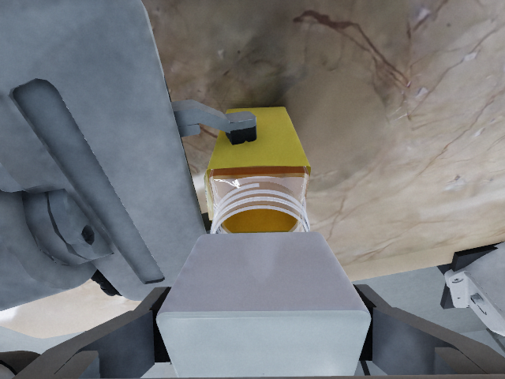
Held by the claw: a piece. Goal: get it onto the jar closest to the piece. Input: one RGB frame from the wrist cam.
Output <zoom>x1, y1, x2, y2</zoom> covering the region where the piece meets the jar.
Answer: <zoom>150, 139, 390, 379</zoom>
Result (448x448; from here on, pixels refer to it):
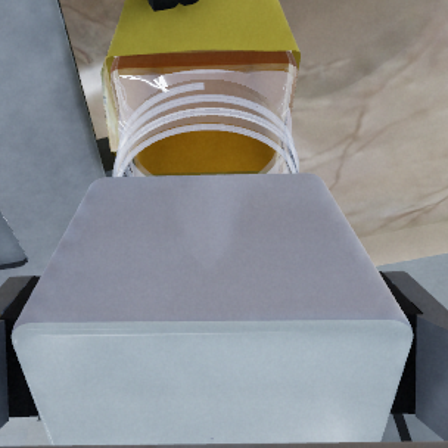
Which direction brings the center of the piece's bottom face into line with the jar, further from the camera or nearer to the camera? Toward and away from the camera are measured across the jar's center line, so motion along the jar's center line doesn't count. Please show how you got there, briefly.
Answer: Leading end at (208, 261), jar at (207, 193)
Gap along the axis ≈ 15.1 mm
Pushed straight on, it lands at (206, 208)
Its miss has a component of 14.5 px further from the camera
Scale that way ≈ 2.32 px/mm
Offset = 14.5 / 2.32 = 6.2 mm
Answer: nearer
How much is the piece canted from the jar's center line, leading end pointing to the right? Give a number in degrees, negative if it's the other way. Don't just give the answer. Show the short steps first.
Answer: Leading end at (208, 261)
30 mm back along its center line: (211, 404)
If it were straight, that would be at (213, 420)
The difference has a component of 1.7 px to the left
At about 5.71 px/mm, that's 1.7 / 5.71 = 0.3 mm
Its rear end leans asin(0.3 / 30) = 1° that way, so its leading end points to the right
Answer: 1
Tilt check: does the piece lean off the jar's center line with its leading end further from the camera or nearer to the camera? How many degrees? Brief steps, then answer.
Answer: If it were straight, the piece would be seen about 61° from end-on
It's seen about 48° from end-on
Its rear end leans 61 - 48 = 13° nearer to the camera, so its leading end points further from the camera
Answer: further, 13 degrees
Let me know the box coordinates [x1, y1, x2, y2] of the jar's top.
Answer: [115, 126, 299, 244]
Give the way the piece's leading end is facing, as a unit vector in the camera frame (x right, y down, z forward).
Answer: [0.02, -0.42, 0.91]
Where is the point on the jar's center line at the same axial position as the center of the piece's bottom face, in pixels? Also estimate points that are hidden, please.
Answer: (209, 246)
